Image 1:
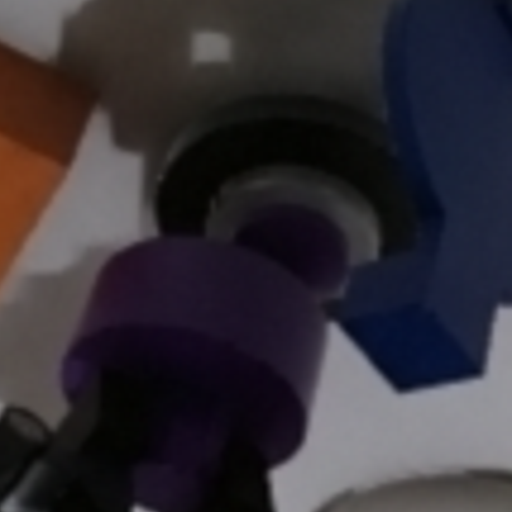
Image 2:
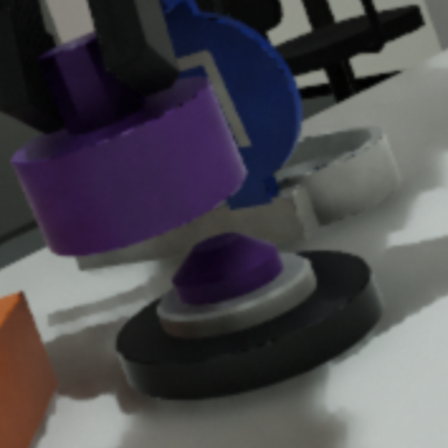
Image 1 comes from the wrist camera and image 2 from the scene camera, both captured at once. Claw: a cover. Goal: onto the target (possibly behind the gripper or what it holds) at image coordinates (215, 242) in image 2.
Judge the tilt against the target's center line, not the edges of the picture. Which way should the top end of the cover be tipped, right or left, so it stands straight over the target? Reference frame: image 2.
It should be tipped right.

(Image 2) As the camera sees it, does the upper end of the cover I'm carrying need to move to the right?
Yes

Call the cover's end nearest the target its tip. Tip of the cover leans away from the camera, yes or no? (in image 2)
Yes

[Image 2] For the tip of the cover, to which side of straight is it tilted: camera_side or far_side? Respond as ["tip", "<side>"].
["tip", "far_side"]

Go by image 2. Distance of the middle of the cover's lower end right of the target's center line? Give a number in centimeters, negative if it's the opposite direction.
-0.97

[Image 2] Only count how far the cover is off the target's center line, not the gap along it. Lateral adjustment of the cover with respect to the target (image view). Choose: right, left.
Right
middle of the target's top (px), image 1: (283, 280)
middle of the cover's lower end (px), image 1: (209, 318)
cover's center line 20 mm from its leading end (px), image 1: (178, 418)
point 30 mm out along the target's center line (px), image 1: (253, 424)
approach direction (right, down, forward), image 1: [0.17, -0.62, 0.77]
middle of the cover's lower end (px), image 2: (146, 209)
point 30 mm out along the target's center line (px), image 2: (158, 88)
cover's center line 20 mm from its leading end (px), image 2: (103, 108)
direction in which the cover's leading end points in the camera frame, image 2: [0.39, 0.91, 0.10]
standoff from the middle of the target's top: 1.05 cm
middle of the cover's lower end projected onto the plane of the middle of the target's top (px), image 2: (166, 263)
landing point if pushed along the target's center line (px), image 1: (221, 271)
